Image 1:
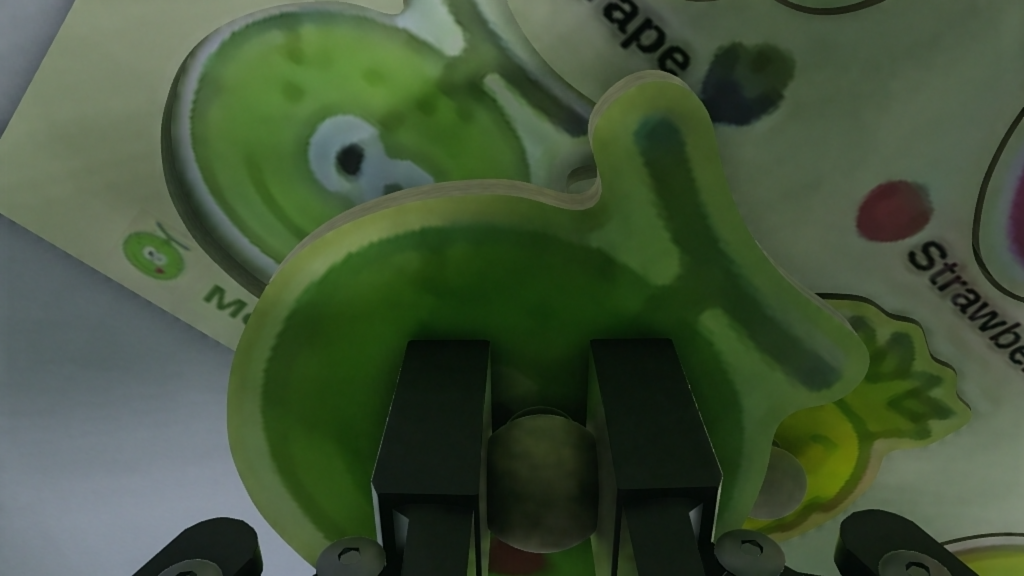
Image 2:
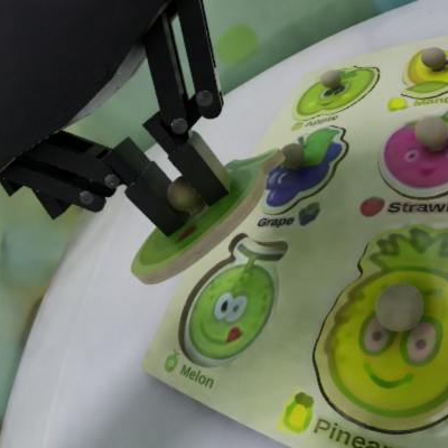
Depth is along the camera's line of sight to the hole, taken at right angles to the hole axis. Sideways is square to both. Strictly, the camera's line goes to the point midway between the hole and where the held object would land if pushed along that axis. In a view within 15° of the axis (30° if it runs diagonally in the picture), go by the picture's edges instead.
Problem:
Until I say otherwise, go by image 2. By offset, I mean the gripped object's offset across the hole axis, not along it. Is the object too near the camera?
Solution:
Yes

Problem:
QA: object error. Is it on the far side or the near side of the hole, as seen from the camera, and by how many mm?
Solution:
Near side, 11.4 mm

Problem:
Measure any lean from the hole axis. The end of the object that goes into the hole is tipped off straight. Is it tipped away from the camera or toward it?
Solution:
toward

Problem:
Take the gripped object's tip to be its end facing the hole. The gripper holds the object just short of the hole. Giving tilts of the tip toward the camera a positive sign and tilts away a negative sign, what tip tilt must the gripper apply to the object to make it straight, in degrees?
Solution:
-9°

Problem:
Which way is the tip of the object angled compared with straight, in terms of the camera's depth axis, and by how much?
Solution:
Toward the camera, 9°

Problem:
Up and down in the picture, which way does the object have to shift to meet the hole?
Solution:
Down

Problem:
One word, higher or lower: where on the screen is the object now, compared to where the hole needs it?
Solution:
higher

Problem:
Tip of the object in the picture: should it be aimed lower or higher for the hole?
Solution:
higher

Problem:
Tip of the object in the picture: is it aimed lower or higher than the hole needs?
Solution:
lower

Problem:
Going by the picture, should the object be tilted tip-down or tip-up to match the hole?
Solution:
tip-up
